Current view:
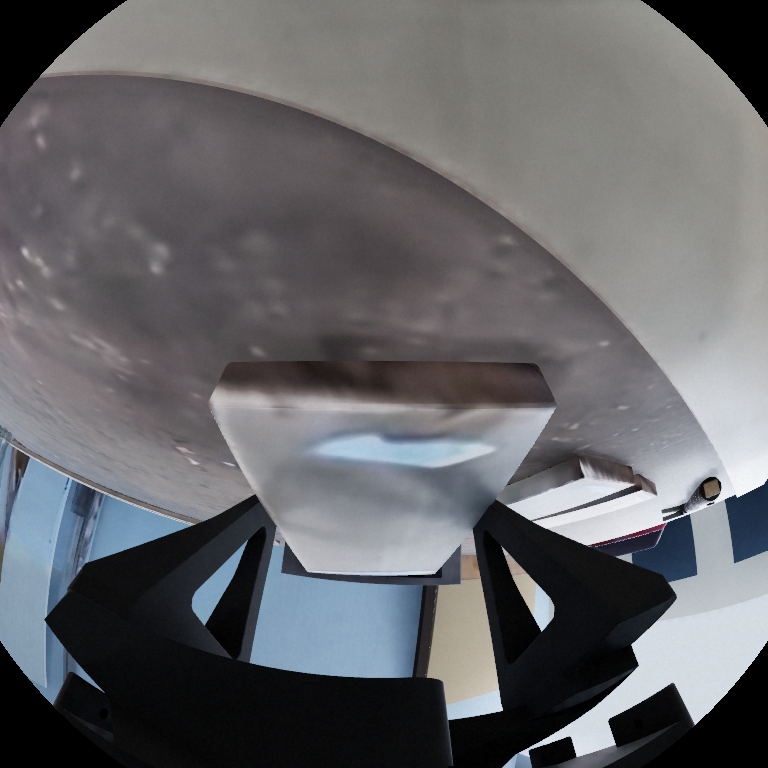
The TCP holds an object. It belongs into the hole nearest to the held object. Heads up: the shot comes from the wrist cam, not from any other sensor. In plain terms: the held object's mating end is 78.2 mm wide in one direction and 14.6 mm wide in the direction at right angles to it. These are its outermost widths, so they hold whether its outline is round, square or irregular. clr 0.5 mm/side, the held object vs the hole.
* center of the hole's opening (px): [387, 565]
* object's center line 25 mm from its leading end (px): [370, 554]
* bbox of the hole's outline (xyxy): [326, 548, 442, 577]
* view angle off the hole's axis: 16°
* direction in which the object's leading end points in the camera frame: [-0.04, 0.72, 0.69]
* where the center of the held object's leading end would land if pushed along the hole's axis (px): [365, 564]
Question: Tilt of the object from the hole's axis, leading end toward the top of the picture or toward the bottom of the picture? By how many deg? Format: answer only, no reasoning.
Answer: 13° down
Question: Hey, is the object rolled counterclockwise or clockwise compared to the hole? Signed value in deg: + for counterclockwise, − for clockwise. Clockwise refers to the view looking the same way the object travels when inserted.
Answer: 2
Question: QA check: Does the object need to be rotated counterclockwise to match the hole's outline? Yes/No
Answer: No
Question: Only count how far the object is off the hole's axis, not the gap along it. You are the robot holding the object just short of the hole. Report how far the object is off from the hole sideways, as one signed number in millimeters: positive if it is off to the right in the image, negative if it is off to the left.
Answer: -14.6 mm
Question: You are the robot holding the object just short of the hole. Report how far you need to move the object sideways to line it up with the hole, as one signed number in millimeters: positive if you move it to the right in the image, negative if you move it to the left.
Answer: +14.6 mm
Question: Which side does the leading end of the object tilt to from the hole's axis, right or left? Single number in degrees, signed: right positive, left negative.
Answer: 13
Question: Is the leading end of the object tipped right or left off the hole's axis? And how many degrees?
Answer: 13° right
